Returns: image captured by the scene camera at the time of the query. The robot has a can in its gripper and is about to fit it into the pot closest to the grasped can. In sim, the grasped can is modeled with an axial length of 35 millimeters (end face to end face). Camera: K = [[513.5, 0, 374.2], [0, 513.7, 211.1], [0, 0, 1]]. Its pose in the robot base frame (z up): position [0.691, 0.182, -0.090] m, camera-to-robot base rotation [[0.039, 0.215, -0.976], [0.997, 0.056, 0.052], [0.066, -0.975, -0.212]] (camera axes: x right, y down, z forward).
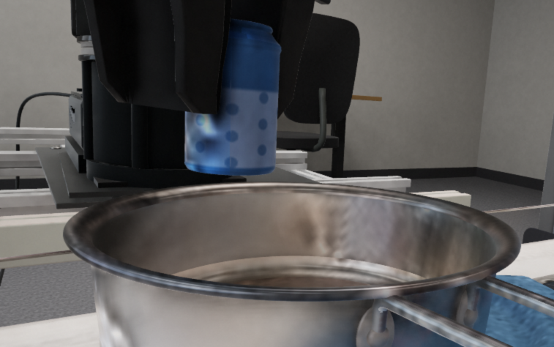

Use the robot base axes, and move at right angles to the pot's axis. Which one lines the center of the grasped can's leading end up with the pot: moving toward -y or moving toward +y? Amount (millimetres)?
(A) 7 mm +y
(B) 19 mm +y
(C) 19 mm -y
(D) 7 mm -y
B
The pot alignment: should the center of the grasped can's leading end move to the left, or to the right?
Right
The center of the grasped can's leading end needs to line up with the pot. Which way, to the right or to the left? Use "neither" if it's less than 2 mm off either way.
Right
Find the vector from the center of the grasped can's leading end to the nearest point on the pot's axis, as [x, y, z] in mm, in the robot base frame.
[9.5, 19.3, 0.0]
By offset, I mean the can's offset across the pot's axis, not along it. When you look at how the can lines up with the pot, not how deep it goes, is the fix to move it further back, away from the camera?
No
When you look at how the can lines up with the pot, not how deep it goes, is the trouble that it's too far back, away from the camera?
Yes
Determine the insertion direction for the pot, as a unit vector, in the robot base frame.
[0.00, 0.00, -1.00]
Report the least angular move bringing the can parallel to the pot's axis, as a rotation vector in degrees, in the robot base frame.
[1, 1, 0]
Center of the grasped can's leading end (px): (231, 169)
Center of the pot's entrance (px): (304, 216)
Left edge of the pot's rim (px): (92, 212)
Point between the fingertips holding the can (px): (212, 120)
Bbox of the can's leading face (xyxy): [184, 163, 275, 176]
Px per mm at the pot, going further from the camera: 1.0
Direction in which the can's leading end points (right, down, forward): [-0.08, 0.98, 0.20]
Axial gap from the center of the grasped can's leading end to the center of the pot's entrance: 9 mm
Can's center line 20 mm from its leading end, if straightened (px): (231, 86)
